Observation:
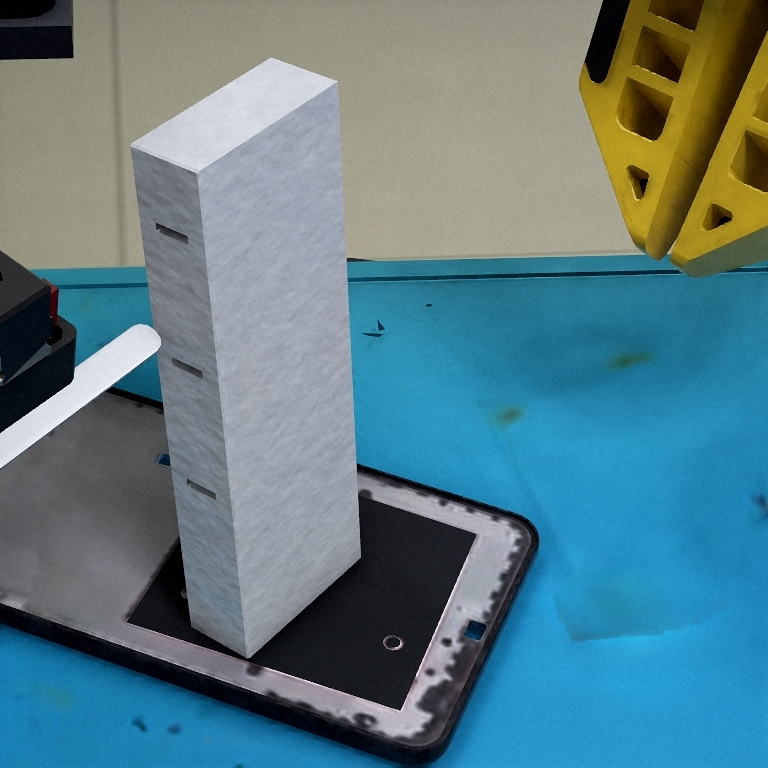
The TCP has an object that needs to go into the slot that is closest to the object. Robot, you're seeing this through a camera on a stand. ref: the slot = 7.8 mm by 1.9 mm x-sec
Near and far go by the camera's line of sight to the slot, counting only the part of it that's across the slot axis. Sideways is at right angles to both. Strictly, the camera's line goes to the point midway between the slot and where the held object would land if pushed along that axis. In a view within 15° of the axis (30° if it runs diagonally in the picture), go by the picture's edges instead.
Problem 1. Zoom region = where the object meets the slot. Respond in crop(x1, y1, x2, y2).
crop(20, 230, 210, 420)
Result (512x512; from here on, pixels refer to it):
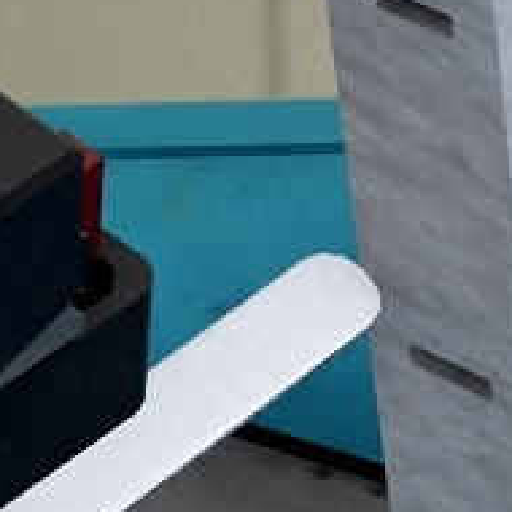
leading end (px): (364, 274)
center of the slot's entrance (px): (451, 372)
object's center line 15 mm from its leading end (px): (216, 383)
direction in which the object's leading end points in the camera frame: [0.61, -0.52, 0.61]
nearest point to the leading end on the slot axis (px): (447, 375)
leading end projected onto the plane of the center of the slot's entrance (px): (368, 271)
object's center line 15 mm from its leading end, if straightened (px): (214, 380)
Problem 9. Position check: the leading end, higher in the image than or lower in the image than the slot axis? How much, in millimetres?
9.2 mm higher
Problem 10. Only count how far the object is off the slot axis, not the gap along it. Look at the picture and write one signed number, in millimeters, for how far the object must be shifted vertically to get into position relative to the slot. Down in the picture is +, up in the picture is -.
+9.2 mm
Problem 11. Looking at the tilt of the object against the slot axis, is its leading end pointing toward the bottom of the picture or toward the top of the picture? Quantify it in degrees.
0.8° up
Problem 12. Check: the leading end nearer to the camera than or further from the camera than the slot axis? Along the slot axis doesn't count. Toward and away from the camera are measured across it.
further
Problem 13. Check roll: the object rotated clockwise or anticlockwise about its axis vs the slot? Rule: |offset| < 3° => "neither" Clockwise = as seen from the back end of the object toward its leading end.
clockwise
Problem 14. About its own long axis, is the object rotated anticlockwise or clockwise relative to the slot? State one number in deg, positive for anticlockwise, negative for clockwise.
-30.5
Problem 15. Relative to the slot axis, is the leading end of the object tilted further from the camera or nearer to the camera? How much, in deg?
0.5° nearer
